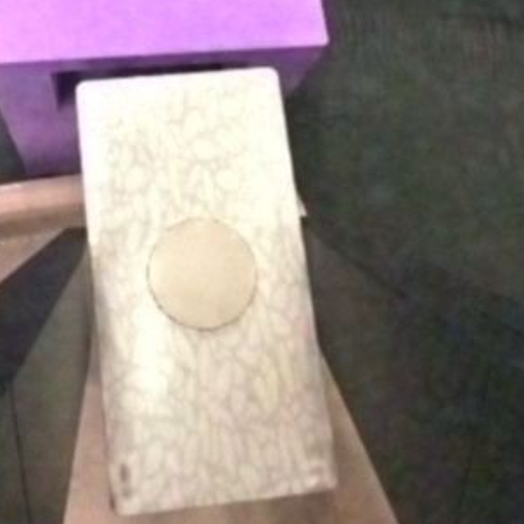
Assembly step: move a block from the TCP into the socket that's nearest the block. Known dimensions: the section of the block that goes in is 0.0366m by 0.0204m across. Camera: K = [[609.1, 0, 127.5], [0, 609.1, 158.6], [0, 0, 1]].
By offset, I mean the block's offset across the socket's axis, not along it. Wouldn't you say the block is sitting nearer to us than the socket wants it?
Yes
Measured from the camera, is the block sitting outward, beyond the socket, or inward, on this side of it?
Inward
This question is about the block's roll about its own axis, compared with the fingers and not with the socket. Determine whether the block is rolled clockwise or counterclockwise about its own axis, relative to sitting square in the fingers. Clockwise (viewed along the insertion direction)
clockwise
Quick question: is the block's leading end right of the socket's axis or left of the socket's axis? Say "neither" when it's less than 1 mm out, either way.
right
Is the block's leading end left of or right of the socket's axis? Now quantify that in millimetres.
right, 4.8 mm
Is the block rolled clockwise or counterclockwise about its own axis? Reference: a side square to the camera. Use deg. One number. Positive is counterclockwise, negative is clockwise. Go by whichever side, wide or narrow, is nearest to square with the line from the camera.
-9.4
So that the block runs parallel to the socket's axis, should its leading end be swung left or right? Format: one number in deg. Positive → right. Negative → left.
0.5
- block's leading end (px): [170, 91]
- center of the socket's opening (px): [146, 89]
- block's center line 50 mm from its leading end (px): [201, 359]
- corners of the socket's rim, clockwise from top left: [50, 72], [247, 61], [226, 103], [58, 113]
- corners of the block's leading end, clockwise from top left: [75, 79], [277, 65], [248, 100], [77, 113]
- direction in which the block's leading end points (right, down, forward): [-0.09, -0.97, 0.21]
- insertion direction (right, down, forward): [-0.08, -0.95, 0.29]
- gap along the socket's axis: 3.2 mm
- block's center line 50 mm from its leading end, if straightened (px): [199, 361]
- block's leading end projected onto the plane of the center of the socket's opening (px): [168, 76]
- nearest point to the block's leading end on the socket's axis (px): [147, 103]
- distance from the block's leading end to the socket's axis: 7.1 mm
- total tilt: 4.7°
